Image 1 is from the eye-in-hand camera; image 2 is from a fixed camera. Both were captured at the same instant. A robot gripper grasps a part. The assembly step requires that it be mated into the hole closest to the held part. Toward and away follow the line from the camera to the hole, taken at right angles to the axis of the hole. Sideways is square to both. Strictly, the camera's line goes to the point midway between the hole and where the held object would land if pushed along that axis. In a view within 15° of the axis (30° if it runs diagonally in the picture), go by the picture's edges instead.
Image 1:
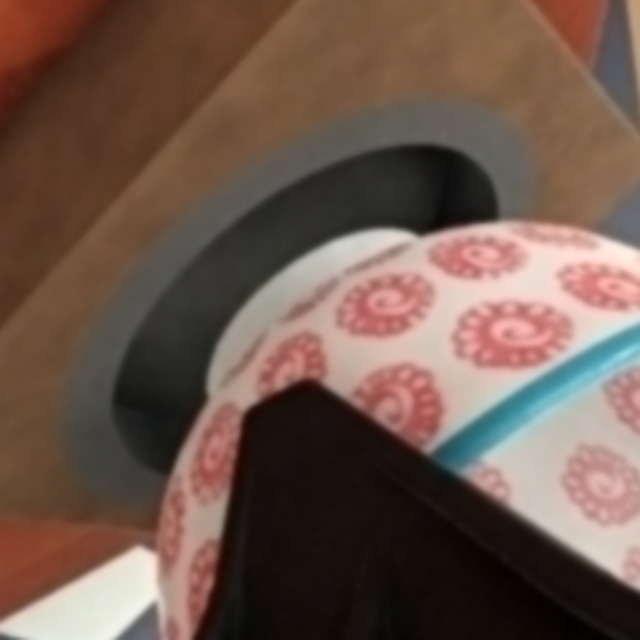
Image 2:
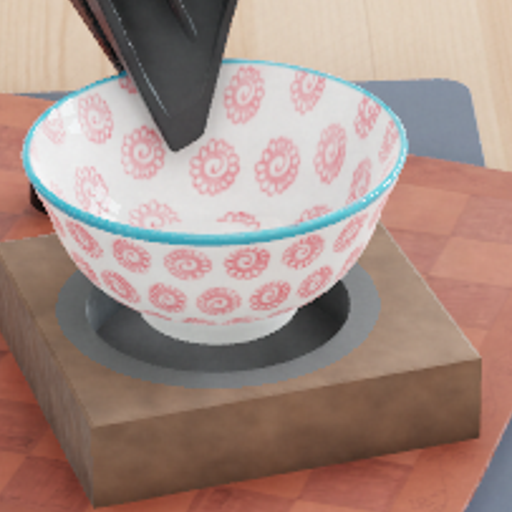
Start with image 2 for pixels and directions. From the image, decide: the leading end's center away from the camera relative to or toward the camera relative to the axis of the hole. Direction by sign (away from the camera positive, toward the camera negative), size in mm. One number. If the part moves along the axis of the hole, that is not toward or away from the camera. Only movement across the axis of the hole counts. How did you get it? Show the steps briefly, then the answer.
Image 2: leading end at [218, 305], hole at [218, 304]
Image 1: leading end at [322, 327], hole at [318, 324]
Let g be the gap along the axis, d the offset away from image 2's camera, and s the offset to the right in image 2
s ≈ 0.3 mm
In image 2 it looks -0.5 mm out along the axis: 0.87 g + 0.5 d = -0.5
In image 1 it looks 1.0 mm out along the axis: 0.87 g - 0.49 d + 0.01 s = 1.0
Solving: g = 0.3 mm, d = -1.5 mm
Answer: -1.5
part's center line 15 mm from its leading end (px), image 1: [366, 385]
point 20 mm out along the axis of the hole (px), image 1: [378, 402]
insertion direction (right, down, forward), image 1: [-0.52, -0.62, 0.59]
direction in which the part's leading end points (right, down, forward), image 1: [-0.51, -0.63, 0.59]
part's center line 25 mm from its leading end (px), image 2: [216, 237]
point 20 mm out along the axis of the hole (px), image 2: [216, 249]
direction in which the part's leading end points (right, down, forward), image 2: [0.03, 0.87, 0.50]
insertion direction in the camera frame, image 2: [0.02, 0.87, 0.50]
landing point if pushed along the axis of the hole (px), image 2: [218, 306]
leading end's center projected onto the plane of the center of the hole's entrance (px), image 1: [321, 326]
